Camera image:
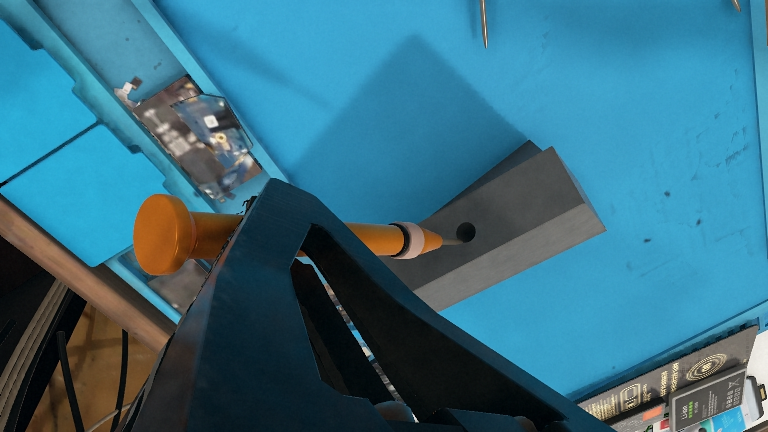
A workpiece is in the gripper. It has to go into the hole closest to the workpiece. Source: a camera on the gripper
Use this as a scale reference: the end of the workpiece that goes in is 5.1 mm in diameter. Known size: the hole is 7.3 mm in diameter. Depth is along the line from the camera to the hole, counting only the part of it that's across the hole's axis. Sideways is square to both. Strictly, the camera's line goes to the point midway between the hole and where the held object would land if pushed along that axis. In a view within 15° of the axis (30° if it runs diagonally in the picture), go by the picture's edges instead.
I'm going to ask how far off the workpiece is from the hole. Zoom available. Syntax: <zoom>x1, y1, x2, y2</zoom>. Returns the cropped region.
<zoom>400, 190, 500, 290</zoom>
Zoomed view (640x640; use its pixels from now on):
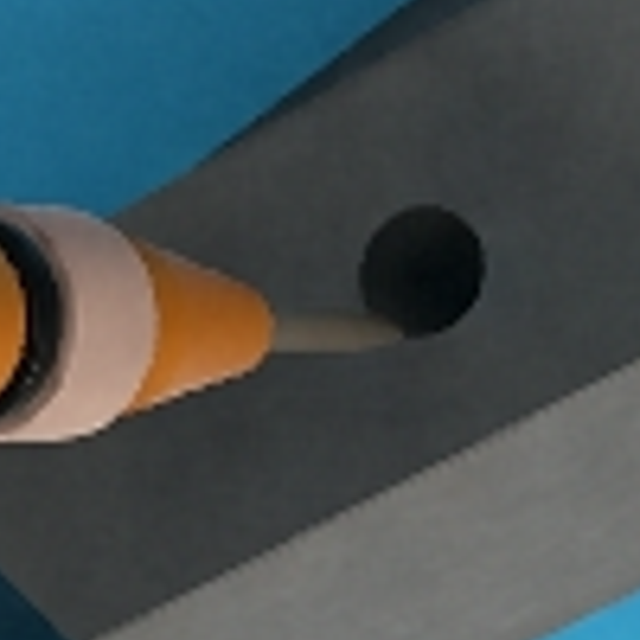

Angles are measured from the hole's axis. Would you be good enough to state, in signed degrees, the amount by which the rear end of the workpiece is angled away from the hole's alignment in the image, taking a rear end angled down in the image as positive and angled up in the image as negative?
+10°

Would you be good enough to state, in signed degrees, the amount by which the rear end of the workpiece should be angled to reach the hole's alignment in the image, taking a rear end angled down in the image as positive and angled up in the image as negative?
-10°

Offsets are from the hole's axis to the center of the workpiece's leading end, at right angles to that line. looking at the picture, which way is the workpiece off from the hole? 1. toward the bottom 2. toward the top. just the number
1

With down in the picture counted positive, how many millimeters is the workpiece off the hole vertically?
3.5 mm
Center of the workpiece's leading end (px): [397, 331]
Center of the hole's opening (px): [421, 271]
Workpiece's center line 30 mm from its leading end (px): [107, 324]
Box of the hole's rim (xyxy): [359, 206, 484, 337]
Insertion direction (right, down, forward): [0.53, 0.23, 0.81]
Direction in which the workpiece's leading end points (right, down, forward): [0.58, 0.05, 0.82]
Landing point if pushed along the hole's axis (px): [410, 337]
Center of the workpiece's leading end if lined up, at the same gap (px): [408, 264]
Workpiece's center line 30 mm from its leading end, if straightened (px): [134, 212]
